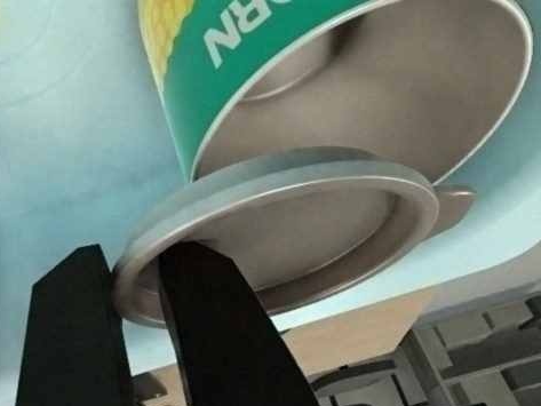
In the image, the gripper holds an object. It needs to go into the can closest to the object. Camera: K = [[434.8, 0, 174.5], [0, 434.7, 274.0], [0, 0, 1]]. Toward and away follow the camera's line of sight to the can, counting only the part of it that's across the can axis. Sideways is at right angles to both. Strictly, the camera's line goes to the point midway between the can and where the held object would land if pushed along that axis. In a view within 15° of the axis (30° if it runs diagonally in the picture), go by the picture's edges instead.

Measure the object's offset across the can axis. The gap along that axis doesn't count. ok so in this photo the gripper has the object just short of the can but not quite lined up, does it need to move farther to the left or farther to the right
farther to the right

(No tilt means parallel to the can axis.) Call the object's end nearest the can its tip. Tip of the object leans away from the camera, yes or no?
No

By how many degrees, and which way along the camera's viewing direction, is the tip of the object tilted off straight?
4° toward the camera

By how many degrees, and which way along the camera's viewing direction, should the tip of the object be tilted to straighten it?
4° away from the camera

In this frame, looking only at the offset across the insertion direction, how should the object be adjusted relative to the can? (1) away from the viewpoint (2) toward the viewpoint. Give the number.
2

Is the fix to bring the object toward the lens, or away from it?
Toward the lens, 4.7 mm.

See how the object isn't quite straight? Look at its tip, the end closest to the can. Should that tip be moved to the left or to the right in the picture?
Left

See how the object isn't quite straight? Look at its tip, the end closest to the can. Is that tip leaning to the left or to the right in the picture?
Right
